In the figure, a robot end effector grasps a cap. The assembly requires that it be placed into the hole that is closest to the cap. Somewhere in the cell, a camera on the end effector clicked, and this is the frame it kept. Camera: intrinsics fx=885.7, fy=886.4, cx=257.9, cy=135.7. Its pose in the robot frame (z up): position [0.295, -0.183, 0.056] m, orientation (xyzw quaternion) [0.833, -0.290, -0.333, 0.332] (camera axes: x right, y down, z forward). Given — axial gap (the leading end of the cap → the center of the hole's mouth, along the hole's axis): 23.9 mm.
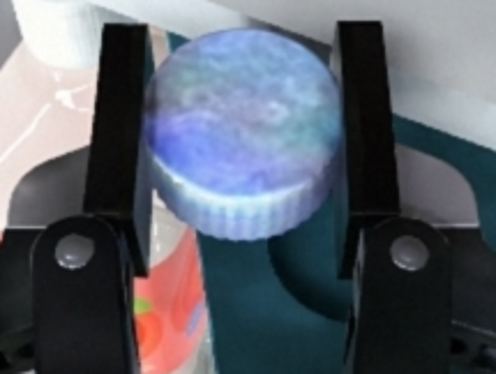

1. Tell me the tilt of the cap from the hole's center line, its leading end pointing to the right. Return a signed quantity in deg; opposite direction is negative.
-2
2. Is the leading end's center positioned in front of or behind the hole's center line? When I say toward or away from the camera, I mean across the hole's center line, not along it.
behind
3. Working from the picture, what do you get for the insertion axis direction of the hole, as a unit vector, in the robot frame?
[-0.75, -0.66, 0.00]
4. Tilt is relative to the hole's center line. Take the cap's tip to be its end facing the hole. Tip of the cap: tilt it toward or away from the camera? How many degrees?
Toward, 7°
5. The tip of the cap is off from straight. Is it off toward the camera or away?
away
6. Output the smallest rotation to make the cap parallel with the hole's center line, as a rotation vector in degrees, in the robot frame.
[-4, 4, 4]
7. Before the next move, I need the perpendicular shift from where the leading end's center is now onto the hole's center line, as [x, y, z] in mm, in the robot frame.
[13.9, -15.7, -4.6]
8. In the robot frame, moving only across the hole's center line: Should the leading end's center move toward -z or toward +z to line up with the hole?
-z
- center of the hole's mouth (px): (357, 240)
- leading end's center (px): (243, 152)
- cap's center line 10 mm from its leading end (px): (243, 122)
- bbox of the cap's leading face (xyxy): [146, 72, 339, 242]
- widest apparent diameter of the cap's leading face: 193 px
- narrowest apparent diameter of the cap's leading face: 169 px
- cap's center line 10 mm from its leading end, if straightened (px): (241, 116)
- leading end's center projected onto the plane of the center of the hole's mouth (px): (246, 225)
